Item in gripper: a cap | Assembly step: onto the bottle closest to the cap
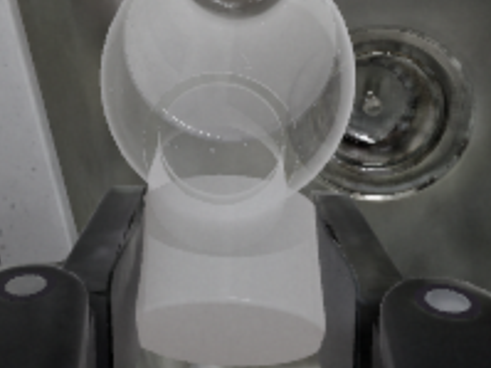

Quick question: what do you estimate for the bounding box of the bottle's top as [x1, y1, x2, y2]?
[142, 74, 299, 220]
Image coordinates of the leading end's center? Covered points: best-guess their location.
(226, 220)
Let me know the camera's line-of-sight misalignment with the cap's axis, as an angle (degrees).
65
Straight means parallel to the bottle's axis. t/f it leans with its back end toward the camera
false
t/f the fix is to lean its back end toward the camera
true
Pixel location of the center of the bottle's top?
(219, 149)
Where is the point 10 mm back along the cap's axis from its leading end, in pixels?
(225, 283)
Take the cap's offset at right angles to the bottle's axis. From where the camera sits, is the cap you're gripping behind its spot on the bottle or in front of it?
In front
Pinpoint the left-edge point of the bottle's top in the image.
(141, 143)
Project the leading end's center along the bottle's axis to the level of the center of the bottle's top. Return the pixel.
(230, 137)
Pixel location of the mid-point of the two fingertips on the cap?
(225, 245)
